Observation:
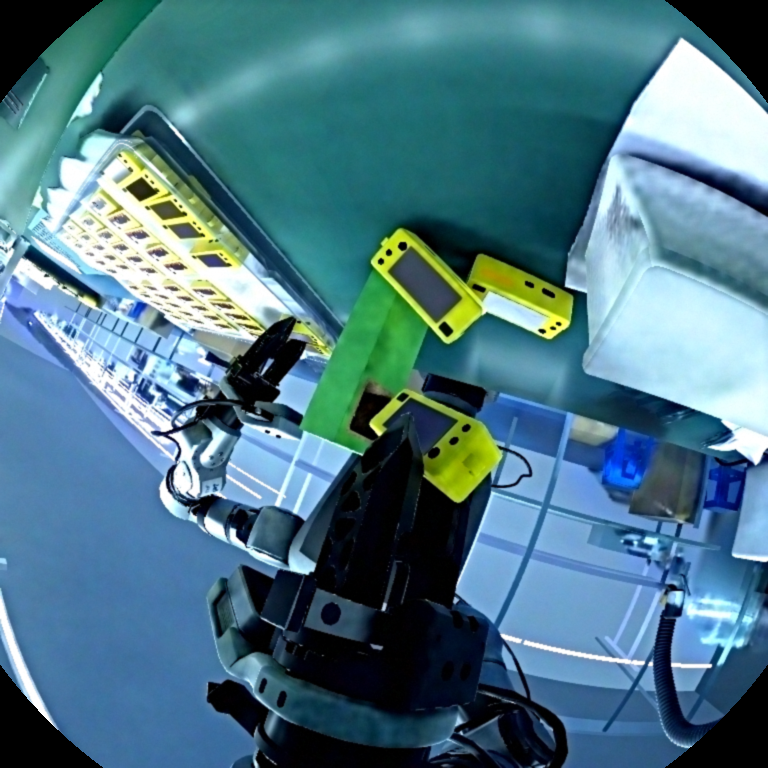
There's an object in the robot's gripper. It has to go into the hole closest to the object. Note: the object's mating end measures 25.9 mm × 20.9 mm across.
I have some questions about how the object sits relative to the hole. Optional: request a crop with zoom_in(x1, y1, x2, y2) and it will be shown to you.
zoom_in(290, 300, 580, 590)
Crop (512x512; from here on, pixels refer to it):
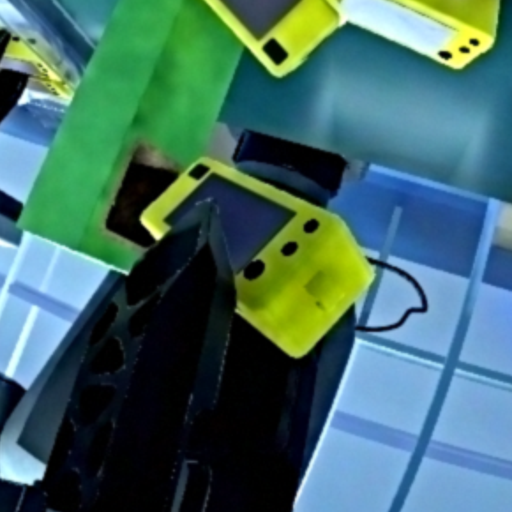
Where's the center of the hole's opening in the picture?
[144, 198]
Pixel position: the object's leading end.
[188, 208]
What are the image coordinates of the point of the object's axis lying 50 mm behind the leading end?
[292, 274]
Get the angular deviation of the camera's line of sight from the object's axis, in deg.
32 degrees
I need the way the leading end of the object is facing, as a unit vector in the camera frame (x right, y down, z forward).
[-0.41, -0.20, 0.89]
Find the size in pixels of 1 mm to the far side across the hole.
2.2
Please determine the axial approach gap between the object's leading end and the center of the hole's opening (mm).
23 mm
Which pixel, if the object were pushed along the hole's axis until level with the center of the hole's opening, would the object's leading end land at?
[134, 195]
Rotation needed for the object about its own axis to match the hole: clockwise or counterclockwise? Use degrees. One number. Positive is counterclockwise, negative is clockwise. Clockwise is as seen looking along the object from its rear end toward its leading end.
+18
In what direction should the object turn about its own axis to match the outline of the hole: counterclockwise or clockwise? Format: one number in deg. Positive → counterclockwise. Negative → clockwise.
+18
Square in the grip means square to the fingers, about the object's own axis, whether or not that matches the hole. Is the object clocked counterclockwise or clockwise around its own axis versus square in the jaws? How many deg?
Clockwise, 5 degrees
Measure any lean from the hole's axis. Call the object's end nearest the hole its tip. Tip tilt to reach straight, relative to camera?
19° toward the camera.
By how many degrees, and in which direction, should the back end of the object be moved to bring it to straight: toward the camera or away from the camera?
19°, away from the camera
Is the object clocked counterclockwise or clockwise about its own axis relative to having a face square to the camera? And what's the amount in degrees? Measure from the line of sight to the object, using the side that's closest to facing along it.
Clockwise, 15 degrees
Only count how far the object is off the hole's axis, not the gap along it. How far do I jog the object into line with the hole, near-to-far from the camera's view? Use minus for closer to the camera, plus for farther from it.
+5 mm
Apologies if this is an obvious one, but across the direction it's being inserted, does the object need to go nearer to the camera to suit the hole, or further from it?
further
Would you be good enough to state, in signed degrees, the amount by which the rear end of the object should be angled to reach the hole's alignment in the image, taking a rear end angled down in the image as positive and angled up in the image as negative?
-10°
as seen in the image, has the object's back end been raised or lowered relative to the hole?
it's been lowered.
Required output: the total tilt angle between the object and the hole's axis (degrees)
21 degrees
